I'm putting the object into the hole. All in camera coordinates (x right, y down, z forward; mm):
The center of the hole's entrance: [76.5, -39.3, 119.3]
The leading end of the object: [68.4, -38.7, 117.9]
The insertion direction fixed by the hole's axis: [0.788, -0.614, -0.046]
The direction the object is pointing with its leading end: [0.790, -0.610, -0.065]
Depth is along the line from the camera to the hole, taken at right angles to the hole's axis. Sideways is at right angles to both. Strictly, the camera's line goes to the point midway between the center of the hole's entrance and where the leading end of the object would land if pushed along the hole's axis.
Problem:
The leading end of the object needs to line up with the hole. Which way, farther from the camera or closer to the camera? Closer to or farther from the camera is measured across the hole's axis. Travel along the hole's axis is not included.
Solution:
farther
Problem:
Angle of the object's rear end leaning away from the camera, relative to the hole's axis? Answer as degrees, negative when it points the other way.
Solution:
1.1
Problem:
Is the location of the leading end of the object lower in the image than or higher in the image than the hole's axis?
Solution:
higher
